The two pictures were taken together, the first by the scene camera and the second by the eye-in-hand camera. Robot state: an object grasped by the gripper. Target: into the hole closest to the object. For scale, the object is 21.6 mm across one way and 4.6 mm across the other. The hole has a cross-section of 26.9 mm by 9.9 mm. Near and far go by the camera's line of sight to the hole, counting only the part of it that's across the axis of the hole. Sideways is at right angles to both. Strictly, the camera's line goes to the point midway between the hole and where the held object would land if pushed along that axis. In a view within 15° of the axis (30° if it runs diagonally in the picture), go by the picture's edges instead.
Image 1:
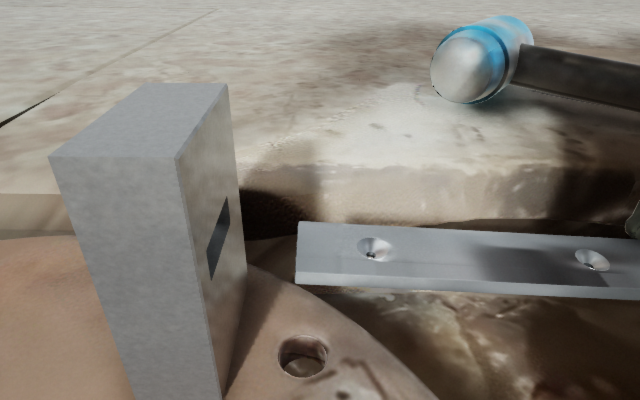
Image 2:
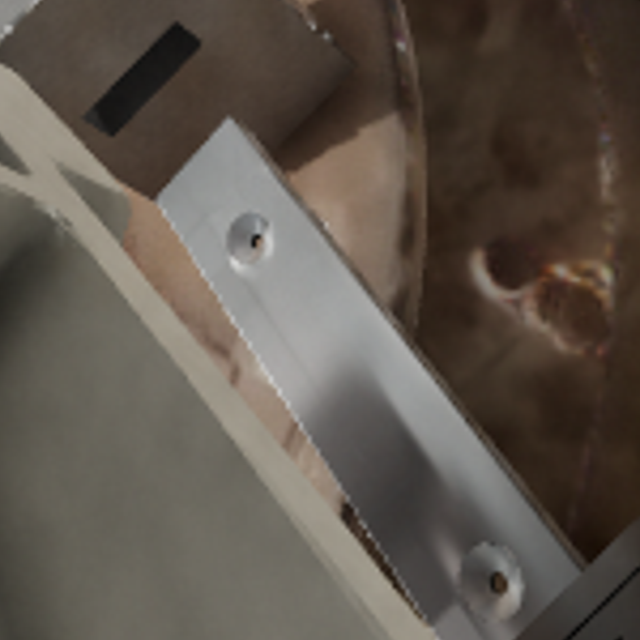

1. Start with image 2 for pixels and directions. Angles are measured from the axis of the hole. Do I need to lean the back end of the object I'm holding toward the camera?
Yes.
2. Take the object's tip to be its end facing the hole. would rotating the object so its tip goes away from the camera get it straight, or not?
yes
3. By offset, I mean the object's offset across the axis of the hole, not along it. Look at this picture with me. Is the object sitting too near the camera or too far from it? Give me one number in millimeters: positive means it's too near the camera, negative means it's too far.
-4.5 mm
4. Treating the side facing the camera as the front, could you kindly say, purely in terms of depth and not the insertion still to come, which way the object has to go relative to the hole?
Toward the front
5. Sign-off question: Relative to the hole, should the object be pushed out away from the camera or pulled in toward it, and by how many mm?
In toward the camera, 4.5 mm
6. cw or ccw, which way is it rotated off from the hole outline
ccw
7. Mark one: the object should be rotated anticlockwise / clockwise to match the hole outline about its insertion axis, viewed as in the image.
clockwise
